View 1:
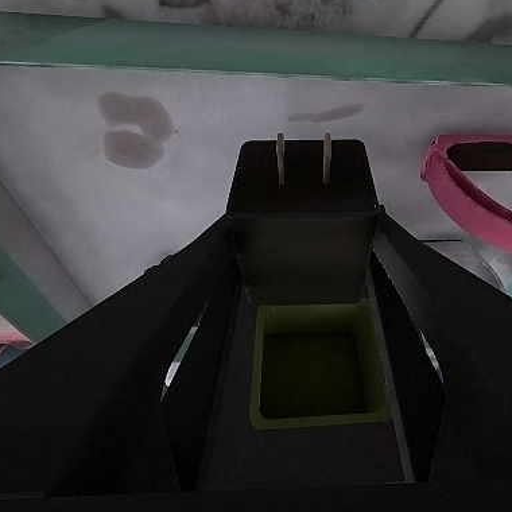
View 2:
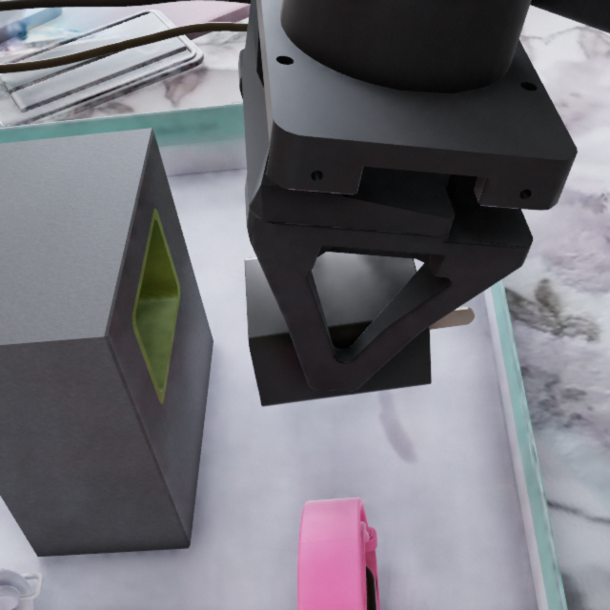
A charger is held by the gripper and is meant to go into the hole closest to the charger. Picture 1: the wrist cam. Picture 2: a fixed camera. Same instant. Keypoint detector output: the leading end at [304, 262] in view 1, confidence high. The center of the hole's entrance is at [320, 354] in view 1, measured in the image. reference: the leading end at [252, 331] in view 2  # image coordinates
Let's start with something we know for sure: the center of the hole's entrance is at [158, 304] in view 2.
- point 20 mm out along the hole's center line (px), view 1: [327, 334]
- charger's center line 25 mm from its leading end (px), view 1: [303, 225]
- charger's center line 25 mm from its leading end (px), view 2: [332, 320]
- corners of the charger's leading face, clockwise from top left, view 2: [243, 254], [256, 320], [261, 411], [247, 344]
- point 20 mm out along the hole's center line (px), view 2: [226, 298]
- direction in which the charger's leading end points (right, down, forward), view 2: [-0.99, 0.14, 0.02]
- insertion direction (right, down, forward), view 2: [-0.99, 0.08, 0.10]
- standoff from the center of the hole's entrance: 23.3 mm
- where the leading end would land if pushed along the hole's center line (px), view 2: [177, 337]
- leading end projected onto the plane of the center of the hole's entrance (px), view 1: [299, 289]
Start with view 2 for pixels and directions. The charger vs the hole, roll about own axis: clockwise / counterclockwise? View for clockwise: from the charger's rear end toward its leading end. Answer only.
clockwise
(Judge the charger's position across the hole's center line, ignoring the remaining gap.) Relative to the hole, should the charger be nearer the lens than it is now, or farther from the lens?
Nearer
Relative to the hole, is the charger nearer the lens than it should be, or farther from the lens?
Farther
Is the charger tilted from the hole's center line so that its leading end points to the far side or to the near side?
near side
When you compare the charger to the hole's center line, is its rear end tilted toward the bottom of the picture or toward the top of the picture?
up
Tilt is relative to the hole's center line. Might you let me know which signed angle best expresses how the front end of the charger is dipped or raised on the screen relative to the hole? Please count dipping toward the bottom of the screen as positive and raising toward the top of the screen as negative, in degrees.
+3°
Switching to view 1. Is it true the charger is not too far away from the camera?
No
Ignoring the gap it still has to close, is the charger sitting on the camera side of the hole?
No
